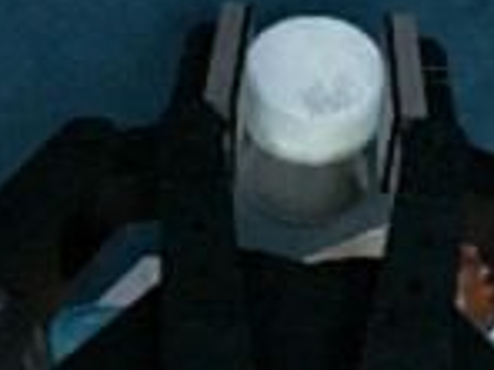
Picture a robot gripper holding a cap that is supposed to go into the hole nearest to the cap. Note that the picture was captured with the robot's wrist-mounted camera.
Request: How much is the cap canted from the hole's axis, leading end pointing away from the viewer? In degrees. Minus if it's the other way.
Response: +3
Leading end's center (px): (311, 111)
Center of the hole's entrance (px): (304, 170)
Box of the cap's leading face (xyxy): [244, 62, 378, 165]
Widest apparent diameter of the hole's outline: 128 px
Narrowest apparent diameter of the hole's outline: 99 px
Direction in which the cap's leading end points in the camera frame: [-0.01, 0.70, 0.71]
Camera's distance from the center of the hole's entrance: 22.0 cm
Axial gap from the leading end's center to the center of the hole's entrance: 21.9 mm
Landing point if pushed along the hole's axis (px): (304, 171)
